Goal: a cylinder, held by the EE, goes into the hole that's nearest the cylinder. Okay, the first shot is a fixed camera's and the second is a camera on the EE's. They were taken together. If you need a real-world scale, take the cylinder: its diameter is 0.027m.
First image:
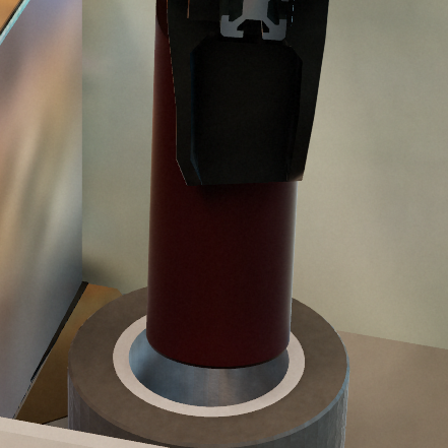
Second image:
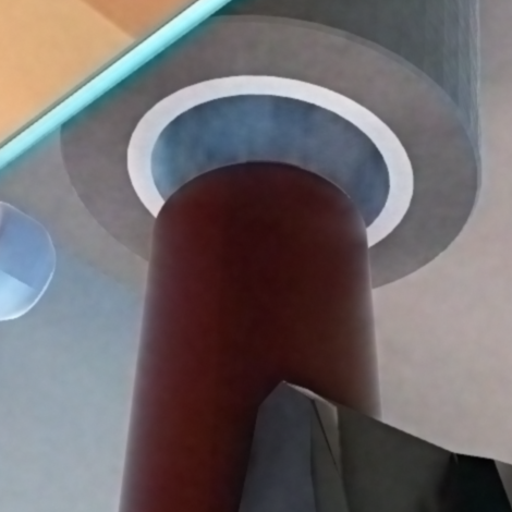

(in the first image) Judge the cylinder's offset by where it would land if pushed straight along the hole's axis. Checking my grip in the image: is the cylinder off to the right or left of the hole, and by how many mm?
Right, 1.5 mm
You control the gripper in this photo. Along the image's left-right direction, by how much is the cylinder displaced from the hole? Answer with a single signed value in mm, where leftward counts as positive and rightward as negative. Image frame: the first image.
-1.5 mm
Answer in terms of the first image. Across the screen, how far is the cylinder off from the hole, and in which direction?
1.5 mm to the right
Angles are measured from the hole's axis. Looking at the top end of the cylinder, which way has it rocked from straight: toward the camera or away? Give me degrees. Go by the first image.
Away from the camera, 11°
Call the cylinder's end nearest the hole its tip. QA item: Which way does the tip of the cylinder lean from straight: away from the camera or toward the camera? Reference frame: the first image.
The tip leans 11° toward the camera.
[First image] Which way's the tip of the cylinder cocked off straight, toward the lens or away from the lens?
Toward
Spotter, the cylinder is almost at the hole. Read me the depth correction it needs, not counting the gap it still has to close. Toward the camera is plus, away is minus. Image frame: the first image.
-3.5 mm
